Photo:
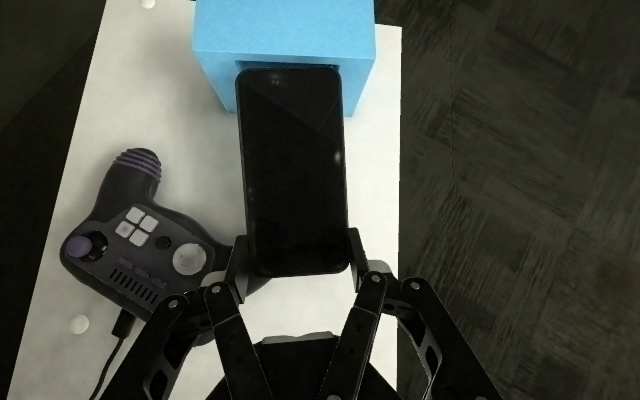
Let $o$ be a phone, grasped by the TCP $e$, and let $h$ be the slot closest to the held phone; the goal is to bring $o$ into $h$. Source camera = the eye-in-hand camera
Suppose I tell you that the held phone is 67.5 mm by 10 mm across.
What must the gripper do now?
Tilt the phone's back end 5° to the left and 13° nearer to the camera, pivoting on its leading end. Turn it 2° clockwise, as seen from its back end. Move the phone 12 mm further from the camera. Then slide it straight in.
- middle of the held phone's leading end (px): [288, 69]
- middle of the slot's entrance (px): [288, 69]
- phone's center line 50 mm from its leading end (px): [293, 147]
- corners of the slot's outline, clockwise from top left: [234, 60], [340, 64], [337, 77], [239, 73]
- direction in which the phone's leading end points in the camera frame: [-0.06, -1.00, -0.08]
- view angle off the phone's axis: 66°
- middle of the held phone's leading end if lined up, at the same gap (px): [288, 81]
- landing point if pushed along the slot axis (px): [288, 56]
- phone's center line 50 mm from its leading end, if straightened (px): [287, 142]
